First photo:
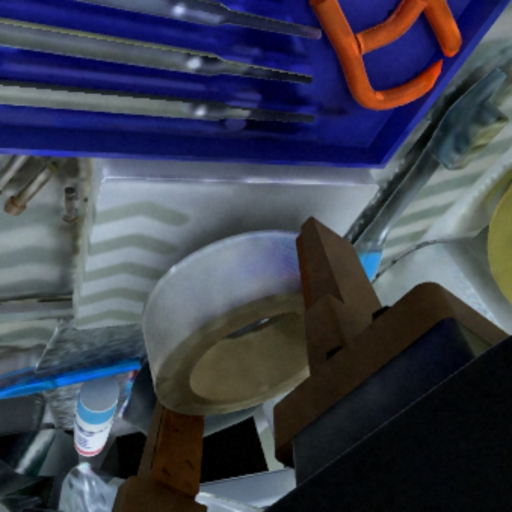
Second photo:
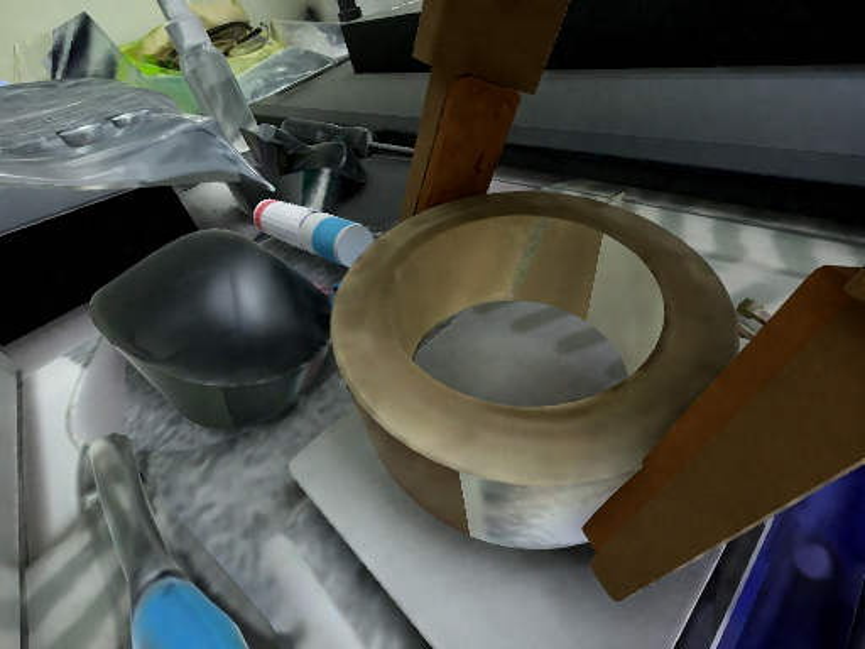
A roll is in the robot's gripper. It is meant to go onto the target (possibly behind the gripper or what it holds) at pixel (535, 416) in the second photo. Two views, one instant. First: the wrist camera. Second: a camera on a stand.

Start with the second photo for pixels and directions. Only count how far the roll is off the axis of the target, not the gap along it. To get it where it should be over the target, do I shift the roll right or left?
right
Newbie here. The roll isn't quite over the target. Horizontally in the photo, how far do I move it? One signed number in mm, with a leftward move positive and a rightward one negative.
-2.6 mm
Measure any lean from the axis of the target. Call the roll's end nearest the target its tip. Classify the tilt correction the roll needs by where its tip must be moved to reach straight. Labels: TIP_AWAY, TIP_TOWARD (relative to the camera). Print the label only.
TIP_TOWARD
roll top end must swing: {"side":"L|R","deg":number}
{"side":"L","deg":6}
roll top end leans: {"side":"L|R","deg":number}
{"side":"R","deg":6}
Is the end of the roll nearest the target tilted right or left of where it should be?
left
